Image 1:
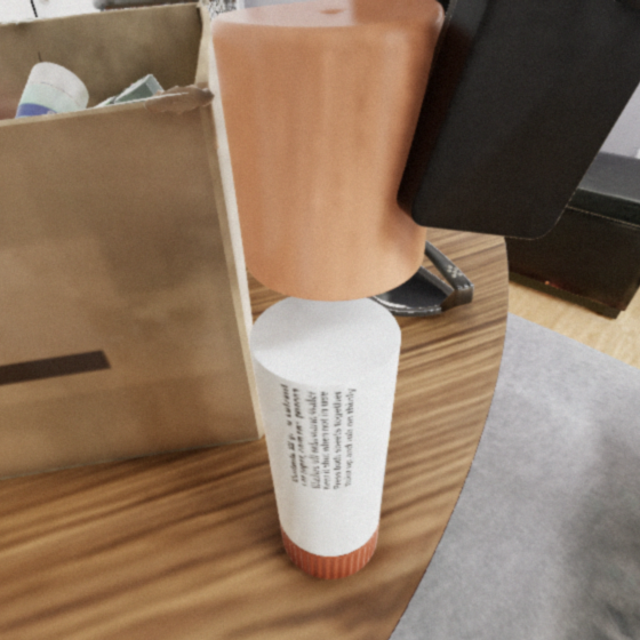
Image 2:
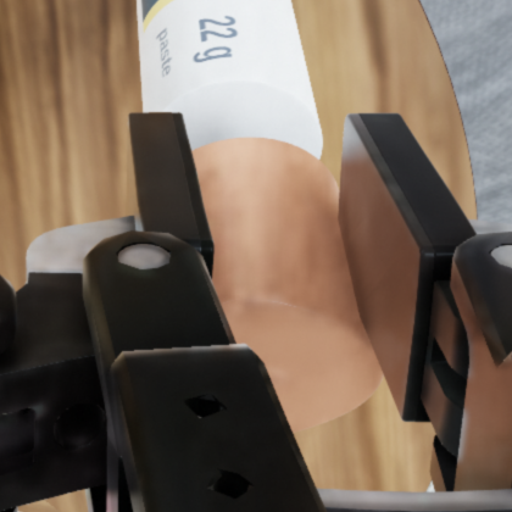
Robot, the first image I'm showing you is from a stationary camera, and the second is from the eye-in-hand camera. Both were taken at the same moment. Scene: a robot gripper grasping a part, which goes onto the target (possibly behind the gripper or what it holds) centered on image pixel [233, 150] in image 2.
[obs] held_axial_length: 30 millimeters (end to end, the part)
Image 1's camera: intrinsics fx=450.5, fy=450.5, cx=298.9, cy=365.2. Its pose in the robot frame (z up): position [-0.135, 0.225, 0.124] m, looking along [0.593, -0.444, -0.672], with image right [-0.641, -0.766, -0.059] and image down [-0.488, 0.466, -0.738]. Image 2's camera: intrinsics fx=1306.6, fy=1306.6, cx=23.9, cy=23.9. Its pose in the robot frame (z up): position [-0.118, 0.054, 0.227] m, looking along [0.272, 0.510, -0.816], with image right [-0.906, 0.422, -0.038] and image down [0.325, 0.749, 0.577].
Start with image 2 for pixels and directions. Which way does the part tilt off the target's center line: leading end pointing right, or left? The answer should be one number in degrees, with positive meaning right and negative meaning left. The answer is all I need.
-1
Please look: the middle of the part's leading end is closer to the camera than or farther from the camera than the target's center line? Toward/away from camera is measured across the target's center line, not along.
closer
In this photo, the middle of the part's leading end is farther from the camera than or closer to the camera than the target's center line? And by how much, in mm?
2 mm closer
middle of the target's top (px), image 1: (324, 331)
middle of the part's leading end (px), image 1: (332, 250)
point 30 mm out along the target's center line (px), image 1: (319, 154)
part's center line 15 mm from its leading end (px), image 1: (332, 149)
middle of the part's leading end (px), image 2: (242, 210)
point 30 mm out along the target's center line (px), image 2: (254, 296)
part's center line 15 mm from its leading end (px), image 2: (255, 288)
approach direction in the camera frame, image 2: [0.04, -0.58, 0.82]
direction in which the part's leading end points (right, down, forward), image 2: [0.02, -0.57, 0.82]
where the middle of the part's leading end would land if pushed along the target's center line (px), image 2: (232, 140)
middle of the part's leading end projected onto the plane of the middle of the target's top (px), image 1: (333, 328)
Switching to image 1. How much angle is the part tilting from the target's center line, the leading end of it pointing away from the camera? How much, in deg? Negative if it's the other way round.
1
